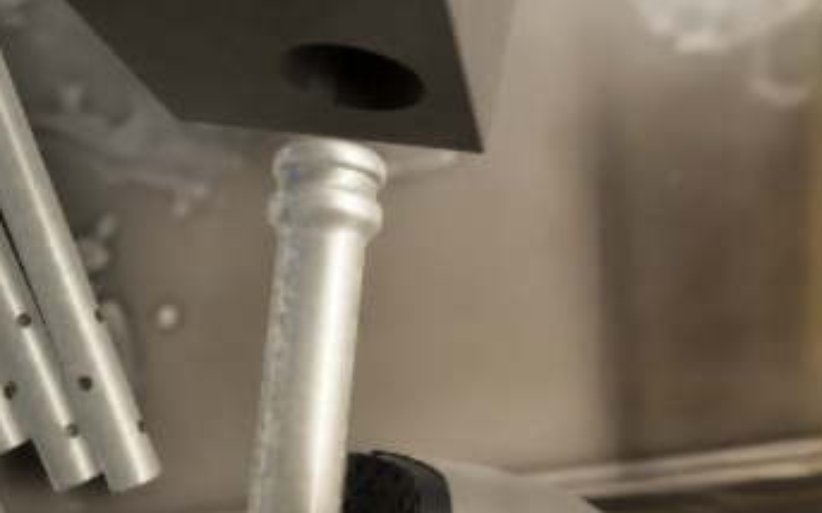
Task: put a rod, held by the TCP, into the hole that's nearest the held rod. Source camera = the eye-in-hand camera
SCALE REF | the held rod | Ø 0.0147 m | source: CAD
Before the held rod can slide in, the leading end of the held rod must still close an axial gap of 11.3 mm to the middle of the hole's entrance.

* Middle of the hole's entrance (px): (351, 79)
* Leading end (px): (331, 157)
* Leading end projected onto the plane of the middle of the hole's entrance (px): (348, 76)
